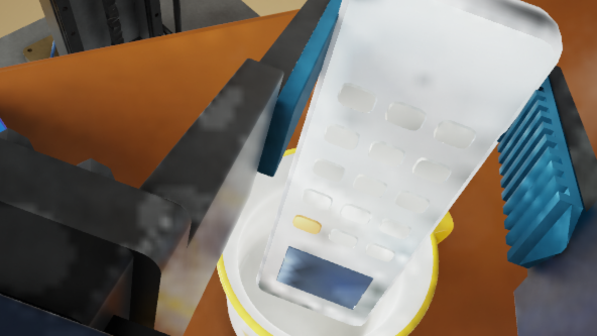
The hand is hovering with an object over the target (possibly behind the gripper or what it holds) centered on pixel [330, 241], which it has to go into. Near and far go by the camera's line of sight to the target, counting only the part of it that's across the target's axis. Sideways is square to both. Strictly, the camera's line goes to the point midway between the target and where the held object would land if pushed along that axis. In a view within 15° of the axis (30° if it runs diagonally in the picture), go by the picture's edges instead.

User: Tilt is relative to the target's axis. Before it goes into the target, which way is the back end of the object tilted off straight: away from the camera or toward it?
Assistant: The back end is tilted 10.1° away from the camera.
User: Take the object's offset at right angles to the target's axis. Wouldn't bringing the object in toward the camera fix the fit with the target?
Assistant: No
